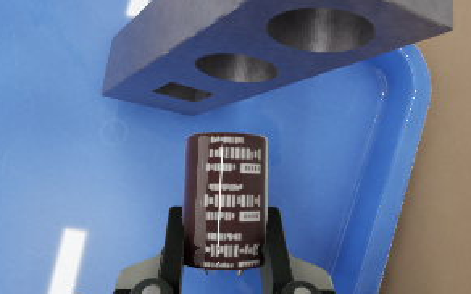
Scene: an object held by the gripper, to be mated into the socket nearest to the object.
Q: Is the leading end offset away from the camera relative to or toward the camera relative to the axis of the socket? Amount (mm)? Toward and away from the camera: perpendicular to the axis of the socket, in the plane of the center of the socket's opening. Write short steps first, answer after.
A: Leading end at (227, 136), socket at (236, 69)
Gap along the axis ≈ 30.7 mm
Pushed straight in, it lands at (236, 58)
Its miss has a component of 10.9 px toward the camera
Scale that way ≈ 0.83 px/mm
Offset = 10.9 / 0.83 = 13.1 mm
=> toward, 13.1 mm
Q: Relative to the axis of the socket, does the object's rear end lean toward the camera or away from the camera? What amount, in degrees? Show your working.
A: If it were straight, the object would be seen about 79° from end-on
It's seen about 85° from end-on
Its rear end leans 85 - 79 = 6° away from the camera, so its leading end points toward the camera
=> away, 6°
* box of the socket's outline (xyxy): [194, 53, 278, 82]
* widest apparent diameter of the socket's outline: 84 px
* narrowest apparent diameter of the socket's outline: 27 px
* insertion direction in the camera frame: [0.10, -0.95, 0.31]
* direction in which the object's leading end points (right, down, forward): [0.02, -0.98, 0.22]
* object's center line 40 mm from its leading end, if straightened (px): (213, 251)
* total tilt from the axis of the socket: 7°
